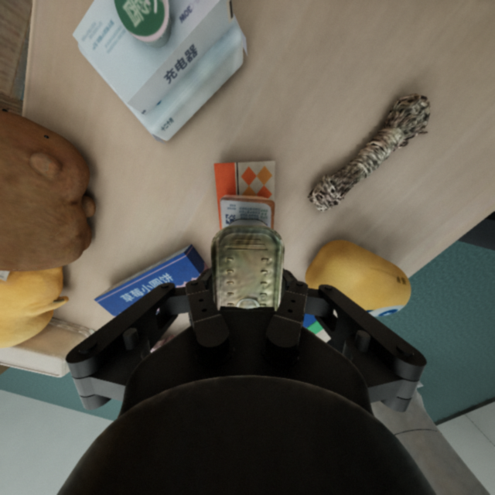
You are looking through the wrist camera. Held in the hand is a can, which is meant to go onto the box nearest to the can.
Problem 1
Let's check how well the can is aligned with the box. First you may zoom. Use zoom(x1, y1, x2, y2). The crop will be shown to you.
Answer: zoom(100, 80, 360, 340)
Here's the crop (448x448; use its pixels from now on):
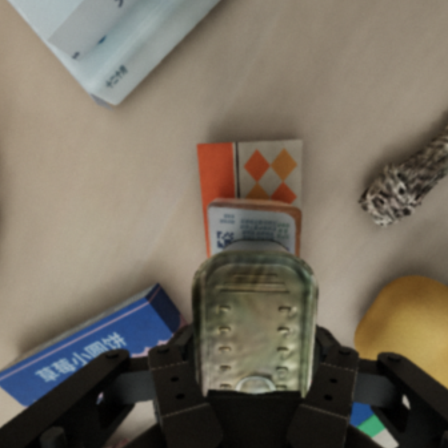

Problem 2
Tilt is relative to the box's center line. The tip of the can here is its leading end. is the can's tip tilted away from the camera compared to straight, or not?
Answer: yes

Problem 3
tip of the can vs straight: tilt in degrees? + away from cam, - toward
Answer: +7°

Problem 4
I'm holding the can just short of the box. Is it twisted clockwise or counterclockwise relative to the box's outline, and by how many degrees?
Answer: Clockwise, 3 degrees.

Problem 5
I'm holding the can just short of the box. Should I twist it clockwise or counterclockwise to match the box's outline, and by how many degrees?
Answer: Counterclockwise, 3 degrees.
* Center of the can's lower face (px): (254, 302)
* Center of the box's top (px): (254, 275)
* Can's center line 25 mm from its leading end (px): (254, 314)
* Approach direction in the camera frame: [0.00, -0.38, 0.92]
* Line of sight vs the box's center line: 20°
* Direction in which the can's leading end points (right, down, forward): [0.00, -0.27, 0.96]

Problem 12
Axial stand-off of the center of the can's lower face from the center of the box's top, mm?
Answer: Hard to tell from this far: probably 50 to 77 mm. A closer look would settle it.
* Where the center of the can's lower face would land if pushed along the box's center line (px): (254, 275)
